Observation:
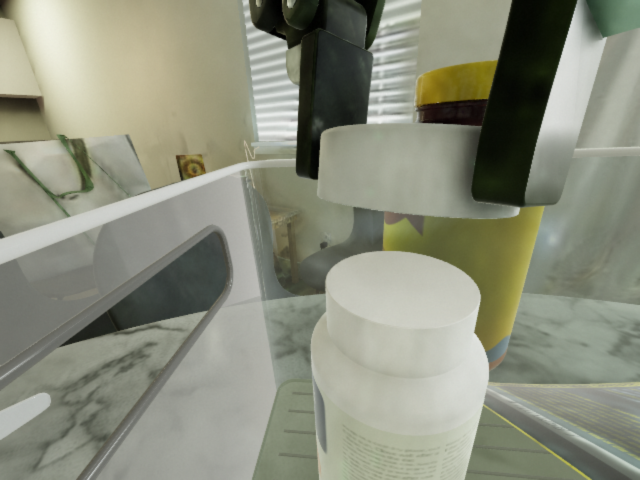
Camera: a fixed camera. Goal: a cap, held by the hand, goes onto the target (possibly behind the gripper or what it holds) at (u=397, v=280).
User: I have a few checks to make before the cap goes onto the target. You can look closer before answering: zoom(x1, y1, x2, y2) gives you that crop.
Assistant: zoom(250, 100, 560, 410)
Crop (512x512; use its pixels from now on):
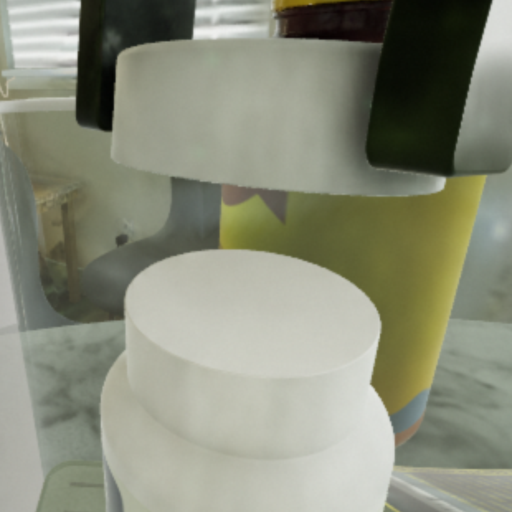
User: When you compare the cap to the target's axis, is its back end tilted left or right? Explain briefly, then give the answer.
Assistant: Lower end at [261, 167]
10 mm back along its center line: [271, 101]
If it were straight, that would be at [266, 101]
The difference has a component of 4.8 px right
At about 7.05 px/mm, that's 4.8 / 7.05 = 0.7 mm
Its back end leans asin(0.7 / 10) = 4° that way, so its lower end points left
Answer: Right
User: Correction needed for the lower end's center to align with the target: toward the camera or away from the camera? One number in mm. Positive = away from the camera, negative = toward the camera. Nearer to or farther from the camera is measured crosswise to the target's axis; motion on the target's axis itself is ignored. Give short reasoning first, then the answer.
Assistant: Lower end at [261, 167], target at [243, 297]
Gap along the axis ≈ 22.2 mm
Pushed straight on, it lands at [252, 292]
Its miss has a component of 5.3 px away from the camera
Scale that way ≈ 2.85 px/mm
Offset = 5.3 / 2.85 = 1.9 mm
Answer: -1.9
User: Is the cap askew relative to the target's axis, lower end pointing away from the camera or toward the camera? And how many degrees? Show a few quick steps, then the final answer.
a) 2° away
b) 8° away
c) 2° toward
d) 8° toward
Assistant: Lower end at [261, 167]
10 mm back along its center line: [271, 101]
If it were straight, that would be at [266, 101]
The difference has a component of 1.1 px away from the camera
At about 0.79 px/mm, that's 1.1 / 0.79 = 1.4 mm
Its back end leans asin(1.4 / 10) = 8° that way, so its lower end points toward the camera
Answer: d
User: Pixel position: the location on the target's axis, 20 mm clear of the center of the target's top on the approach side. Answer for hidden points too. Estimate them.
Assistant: [251, 184]
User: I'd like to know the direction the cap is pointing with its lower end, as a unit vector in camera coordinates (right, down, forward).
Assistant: [-0.06, 0.96, 0.26]
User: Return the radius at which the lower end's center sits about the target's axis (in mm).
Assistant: 2.3 mm
